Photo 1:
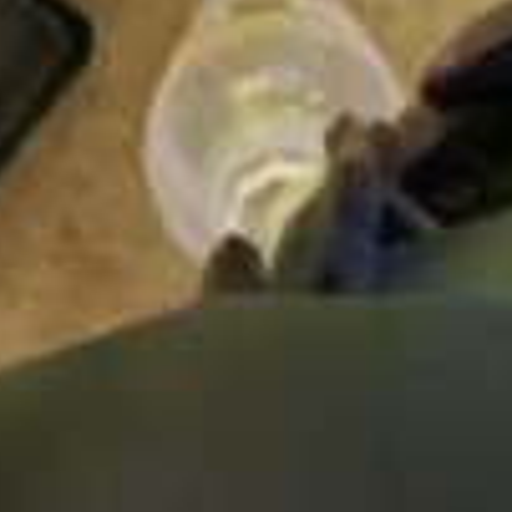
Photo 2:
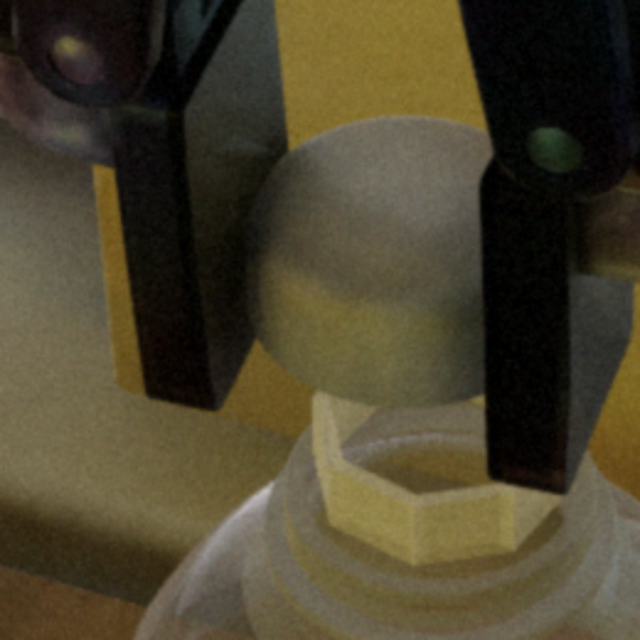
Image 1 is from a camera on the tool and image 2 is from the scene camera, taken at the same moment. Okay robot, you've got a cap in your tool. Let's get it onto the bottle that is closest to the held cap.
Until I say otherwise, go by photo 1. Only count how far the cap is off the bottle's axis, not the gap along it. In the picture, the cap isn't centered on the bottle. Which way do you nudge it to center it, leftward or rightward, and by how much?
Leftward, 9 mm
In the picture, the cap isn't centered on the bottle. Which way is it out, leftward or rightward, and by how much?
Rightward, 9 mm
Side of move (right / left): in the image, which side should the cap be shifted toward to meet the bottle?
Left
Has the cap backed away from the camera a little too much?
Yes
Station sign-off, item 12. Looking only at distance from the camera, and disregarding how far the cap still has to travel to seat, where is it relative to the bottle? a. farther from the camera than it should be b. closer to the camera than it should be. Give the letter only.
a
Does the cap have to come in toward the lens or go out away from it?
in
